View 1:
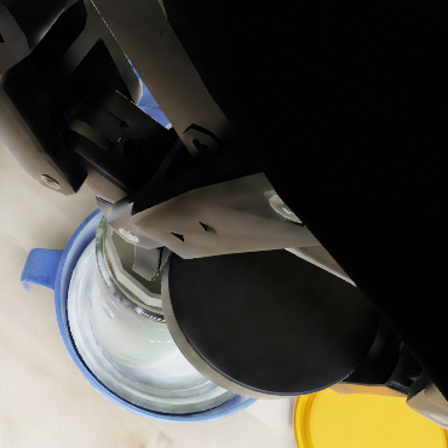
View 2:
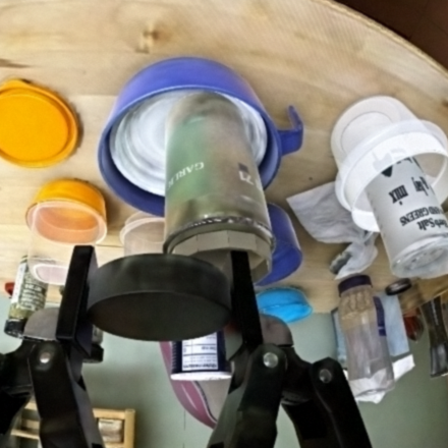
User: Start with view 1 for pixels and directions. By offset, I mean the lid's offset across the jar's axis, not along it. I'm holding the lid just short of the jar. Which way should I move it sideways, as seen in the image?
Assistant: Left.

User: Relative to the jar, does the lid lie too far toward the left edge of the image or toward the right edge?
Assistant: It lies too far toward the right edge.

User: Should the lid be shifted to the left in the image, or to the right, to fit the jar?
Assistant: It should be shifted to the left.

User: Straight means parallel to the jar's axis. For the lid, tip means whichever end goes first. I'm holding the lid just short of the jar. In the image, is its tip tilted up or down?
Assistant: Up

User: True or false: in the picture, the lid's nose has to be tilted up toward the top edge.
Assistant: False

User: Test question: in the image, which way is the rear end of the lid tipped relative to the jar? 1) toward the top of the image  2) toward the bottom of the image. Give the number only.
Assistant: 2

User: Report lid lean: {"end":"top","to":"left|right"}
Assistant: {"end":"top","to":"left"}

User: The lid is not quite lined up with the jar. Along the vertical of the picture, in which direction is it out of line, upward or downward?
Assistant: Downward

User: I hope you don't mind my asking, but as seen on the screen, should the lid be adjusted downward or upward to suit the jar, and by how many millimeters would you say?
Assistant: Upward, 23.0 mm

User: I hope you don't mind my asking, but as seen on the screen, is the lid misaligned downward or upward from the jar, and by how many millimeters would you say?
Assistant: Downward, 23.0 mm
